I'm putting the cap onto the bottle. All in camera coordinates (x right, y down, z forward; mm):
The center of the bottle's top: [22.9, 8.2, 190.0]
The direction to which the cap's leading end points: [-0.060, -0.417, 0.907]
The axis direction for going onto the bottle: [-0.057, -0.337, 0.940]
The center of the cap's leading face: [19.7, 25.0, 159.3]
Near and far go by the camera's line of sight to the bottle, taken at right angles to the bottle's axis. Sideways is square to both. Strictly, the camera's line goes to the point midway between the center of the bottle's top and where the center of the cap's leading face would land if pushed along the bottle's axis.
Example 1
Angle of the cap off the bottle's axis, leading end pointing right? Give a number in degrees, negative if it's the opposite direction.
2

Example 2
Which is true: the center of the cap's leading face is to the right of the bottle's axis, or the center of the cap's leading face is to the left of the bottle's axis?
left

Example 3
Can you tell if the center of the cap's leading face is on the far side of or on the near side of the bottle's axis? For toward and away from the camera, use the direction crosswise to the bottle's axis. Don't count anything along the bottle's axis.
far side

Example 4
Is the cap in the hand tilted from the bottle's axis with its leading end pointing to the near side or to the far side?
near side
